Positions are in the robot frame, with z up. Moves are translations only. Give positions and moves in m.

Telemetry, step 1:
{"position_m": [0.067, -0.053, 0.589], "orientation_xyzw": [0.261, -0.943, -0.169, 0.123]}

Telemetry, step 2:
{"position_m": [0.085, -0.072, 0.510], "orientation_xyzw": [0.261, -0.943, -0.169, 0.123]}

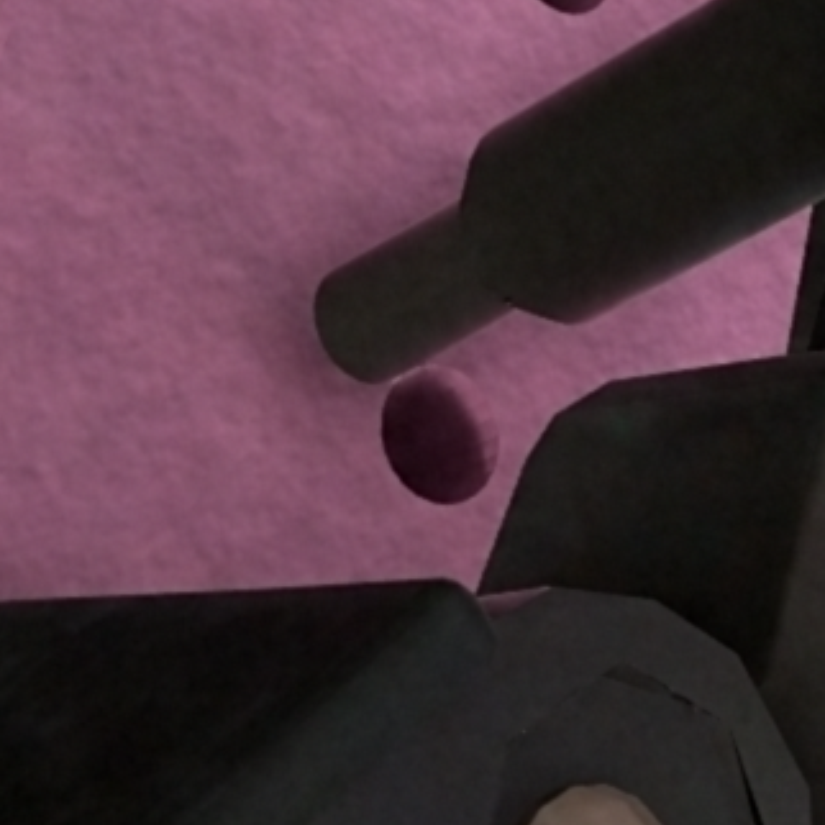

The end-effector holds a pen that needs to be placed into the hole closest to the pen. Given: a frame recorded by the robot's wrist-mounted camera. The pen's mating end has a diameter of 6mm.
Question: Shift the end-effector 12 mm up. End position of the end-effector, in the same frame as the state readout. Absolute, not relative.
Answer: [0.085, -0.072, 0.522]
